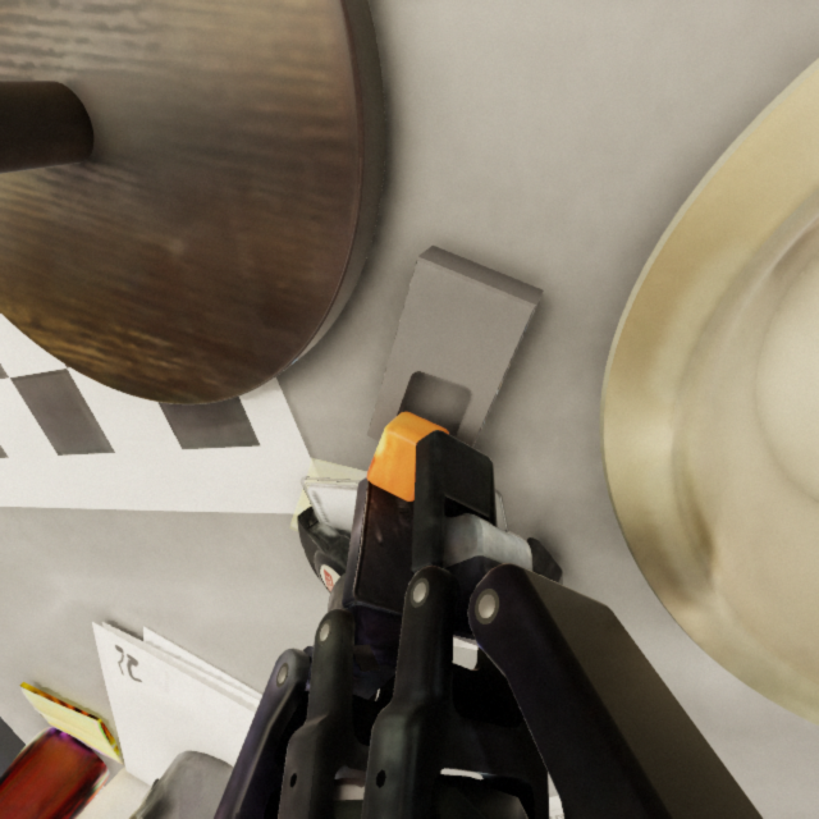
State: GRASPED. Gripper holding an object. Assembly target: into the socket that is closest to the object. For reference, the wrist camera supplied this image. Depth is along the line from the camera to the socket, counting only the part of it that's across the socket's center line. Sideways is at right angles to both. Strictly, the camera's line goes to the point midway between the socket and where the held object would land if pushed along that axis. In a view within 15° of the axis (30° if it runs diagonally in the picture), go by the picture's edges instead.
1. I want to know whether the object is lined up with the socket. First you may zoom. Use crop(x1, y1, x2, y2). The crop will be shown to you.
crop(260, 310, 510, 560)
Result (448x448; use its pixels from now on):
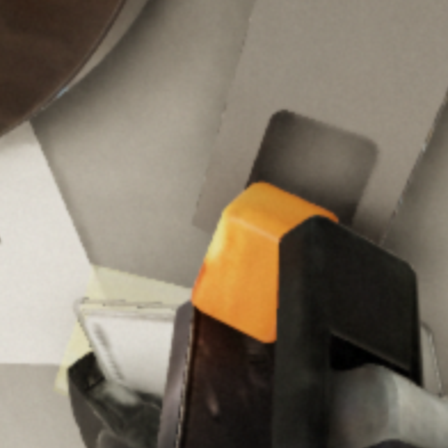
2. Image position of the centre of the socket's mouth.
x=305, y=182
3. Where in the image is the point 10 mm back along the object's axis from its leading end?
x=251, y=270
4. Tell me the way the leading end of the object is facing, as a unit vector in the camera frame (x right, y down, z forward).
[0.45, -0.35, 0.82]
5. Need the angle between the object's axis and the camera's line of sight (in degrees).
36.5°
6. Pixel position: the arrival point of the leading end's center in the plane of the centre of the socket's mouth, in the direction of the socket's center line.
x=285, y=236
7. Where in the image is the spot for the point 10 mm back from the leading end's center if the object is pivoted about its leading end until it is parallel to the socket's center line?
x=257, y=279
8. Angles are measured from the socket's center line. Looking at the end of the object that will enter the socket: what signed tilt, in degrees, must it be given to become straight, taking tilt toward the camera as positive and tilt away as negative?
4.1°
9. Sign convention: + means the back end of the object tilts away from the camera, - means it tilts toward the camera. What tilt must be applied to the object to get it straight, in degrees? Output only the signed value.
+4.1
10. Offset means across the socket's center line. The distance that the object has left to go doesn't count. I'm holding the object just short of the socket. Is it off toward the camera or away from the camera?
It's off away from the camera.
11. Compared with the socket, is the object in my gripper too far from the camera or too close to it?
It's too far from the camera.
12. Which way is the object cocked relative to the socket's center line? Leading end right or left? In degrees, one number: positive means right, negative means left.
8.7
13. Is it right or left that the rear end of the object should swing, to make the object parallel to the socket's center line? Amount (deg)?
Right, 8.7°
